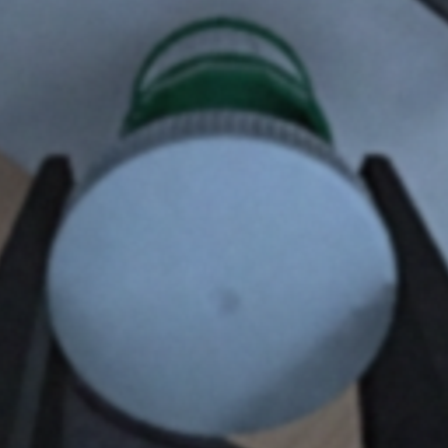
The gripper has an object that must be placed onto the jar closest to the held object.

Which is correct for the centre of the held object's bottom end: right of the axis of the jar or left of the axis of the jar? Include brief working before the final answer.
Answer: Leading end at [220, 266], jar at [227, 177]
Gap along the axis ≈ 28.2 mm
Pushed straight on, it lands at [218, 193]
Its miss has a component of 9.8 px left
Scale that way ≈ 6.4 px/mm
Offset = 9.8 / 6.4 = 1.5 mm
Final answer: Left
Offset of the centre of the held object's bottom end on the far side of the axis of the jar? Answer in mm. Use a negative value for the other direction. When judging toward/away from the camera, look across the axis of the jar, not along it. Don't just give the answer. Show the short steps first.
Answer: Leading end at [220, 266], jar at [227, 177]
Gap along the axis ≈ 28.2 mm
Pushed straight on, it lands at [218, 193]
Its miss has a component of 15.8 px away from the camera
Scale that way ≈ 6.02 px/mm
Offset = 15.8 / 6.02 = 2.6 mm
Final answer: 2.6
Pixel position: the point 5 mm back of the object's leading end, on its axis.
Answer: [221, 285]
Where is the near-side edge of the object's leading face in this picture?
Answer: [212, 110]
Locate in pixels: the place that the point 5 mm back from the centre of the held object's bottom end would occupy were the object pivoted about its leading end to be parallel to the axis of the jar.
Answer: [220, 283]
